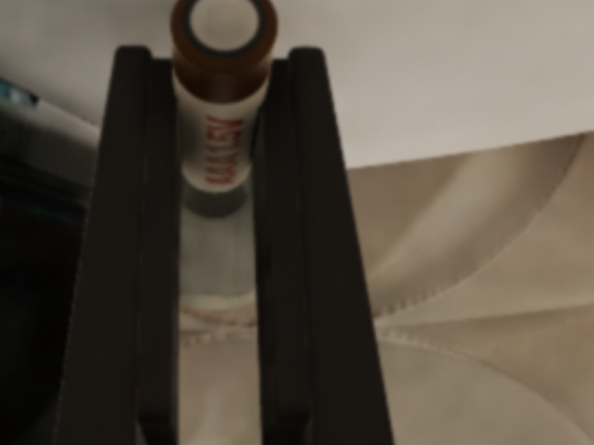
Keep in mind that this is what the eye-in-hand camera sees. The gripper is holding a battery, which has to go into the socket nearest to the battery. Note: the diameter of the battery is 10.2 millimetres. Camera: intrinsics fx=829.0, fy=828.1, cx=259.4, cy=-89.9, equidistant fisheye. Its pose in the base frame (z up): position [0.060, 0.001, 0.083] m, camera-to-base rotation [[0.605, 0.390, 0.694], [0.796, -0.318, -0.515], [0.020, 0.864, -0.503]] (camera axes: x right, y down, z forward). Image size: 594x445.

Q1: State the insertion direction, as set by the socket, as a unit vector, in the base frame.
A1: [0.77, -0.64, 0.00]

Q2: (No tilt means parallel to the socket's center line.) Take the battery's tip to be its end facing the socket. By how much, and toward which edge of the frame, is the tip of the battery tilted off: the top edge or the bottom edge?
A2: 4° toward the bottom edge

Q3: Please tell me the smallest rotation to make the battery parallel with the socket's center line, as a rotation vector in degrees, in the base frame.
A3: [3, 3, 1]

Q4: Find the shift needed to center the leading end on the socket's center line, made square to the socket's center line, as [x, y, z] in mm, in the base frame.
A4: [-0.2, -0.2, 1.7]

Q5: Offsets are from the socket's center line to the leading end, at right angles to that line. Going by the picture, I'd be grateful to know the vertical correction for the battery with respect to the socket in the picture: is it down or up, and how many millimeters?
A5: Down, 2 mm

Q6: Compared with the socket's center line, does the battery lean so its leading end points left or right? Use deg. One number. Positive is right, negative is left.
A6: -1

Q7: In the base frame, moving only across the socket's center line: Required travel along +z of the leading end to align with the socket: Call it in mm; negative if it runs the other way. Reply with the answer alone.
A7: 2

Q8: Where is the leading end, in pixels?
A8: x=215, y=158

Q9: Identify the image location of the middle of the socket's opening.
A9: x=213, y=181

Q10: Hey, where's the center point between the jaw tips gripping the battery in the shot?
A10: x=218, y=107

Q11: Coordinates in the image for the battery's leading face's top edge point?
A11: x=216, y=125

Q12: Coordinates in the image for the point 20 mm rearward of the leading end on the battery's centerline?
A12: x=218, y=108

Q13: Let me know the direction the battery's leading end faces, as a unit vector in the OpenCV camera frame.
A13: [-0.07, 0.57, 0.82]

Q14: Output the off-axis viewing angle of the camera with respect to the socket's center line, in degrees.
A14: 11

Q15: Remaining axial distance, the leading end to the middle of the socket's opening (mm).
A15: Hard to tell from nearly end-on: roughly 4 to 17 mm. A look from the side would settle it.

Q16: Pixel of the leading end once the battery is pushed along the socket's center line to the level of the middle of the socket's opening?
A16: x=215, y=170

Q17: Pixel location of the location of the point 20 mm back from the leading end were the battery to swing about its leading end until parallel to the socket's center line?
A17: x=215, y=120

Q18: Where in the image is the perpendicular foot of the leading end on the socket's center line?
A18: x=213, y=170
